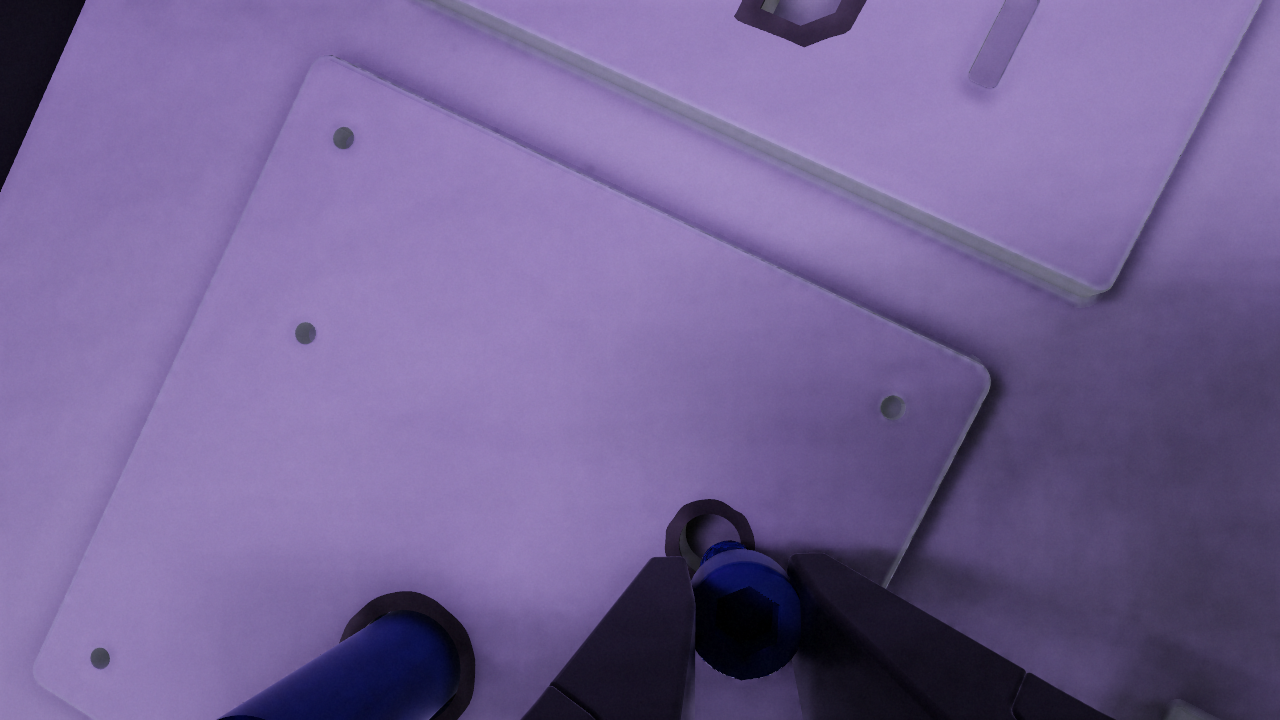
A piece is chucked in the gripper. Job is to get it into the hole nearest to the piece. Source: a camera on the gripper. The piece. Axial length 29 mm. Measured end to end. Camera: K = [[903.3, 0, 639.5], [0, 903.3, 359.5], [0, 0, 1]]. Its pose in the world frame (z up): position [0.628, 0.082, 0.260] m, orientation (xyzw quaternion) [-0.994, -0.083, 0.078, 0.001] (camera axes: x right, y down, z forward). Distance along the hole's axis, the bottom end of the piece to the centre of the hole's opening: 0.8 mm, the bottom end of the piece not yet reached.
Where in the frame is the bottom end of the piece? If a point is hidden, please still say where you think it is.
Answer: (728, 569)
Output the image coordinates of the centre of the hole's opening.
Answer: (709, 545)
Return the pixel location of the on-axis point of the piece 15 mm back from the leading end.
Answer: (735, 593)
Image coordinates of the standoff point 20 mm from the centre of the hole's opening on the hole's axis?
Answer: (696, 576)
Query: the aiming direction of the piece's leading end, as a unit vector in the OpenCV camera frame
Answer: [0.05, 0.03, 1.00]
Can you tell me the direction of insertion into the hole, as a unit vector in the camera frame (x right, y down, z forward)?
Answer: [0.15, 0.02, 0.99]
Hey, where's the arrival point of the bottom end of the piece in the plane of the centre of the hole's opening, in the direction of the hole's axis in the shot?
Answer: (729, 568)
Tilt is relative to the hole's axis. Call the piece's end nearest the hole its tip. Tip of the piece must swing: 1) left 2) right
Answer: 2
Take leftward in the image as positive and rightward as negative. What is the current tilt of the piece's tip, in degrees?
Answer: 6°
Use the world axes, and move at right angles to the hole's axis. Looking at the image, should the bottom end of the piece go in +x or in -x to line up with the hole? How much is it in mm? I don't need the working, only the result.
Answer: 3.2 mm -x
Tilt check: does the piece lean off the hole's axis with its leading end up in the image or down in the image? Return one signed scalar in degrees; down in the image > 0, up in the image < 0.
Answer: 1
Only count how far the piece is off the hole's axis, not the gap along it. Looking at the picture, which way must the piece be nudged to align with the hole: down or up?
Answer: Up
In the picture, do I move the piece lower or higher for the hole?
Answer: Move it higher in the picture.
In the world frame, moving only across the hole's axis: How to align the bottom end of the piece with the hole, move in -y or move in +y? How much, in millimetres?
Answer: 2.7 mm +y
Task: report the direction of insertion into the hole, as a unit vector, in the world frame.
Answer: [0.00, 0.00, -1.00]
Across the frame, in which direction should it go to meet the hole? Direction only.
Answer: left
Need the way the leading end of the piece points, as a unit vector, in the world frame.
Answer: [-0.11, -0.03, -0.99]
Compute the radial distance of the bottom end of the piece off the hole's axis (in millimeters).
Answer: 4.2
